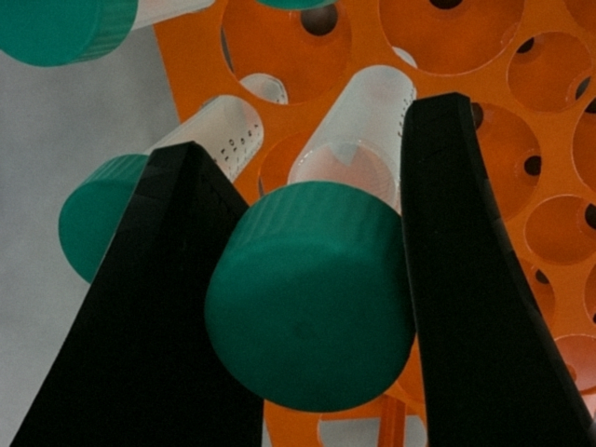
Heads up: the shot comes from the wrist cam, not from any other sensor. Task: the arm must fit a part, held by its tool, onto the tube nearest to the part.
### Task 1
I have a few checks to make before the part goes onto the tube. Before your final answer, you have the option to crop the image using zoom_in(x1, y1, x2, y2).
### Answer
zoom_in(200, 107, 540, 447)
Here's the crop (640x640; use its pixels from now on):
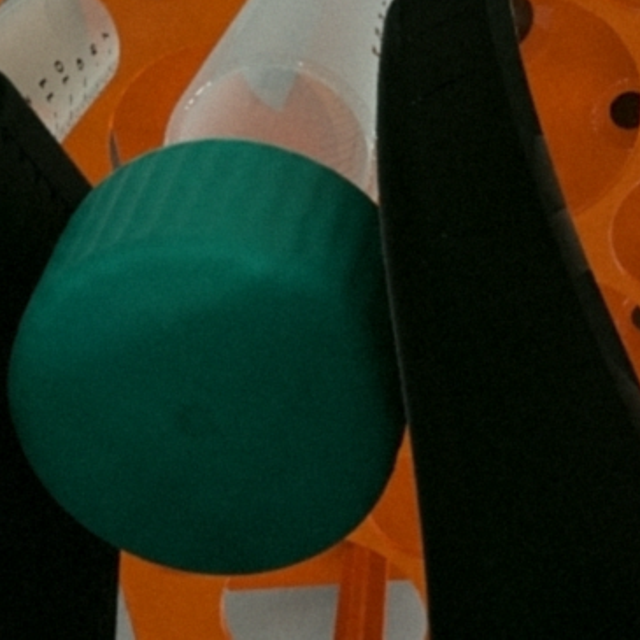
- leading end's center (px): (235, 311)
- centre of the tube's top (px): (271, 162)
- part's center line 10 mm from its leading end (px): (200, 409)
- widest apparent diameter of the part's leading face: 376 px
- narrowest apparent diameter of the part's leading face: 321 px
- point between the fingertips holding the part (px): (223, 103)
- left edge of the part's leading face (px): (59, 248)
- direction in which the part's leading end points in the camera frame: [0.21, -0.43, 0.88]
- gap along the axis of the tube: 24.2 mm
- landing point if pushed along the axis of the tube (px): (283, 165)
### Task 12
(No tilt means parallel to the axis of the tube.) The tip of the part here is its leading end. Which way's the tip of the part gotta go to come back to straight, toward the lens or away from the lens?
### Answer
Away
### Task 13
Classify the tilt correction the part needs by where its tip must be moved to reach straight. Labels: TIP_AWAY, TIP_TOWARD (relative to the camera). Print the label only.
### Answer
TIP_AWAY
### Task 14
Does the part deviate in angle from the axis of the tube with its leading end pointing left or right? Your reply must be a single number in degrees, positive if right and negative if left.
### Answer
0.6
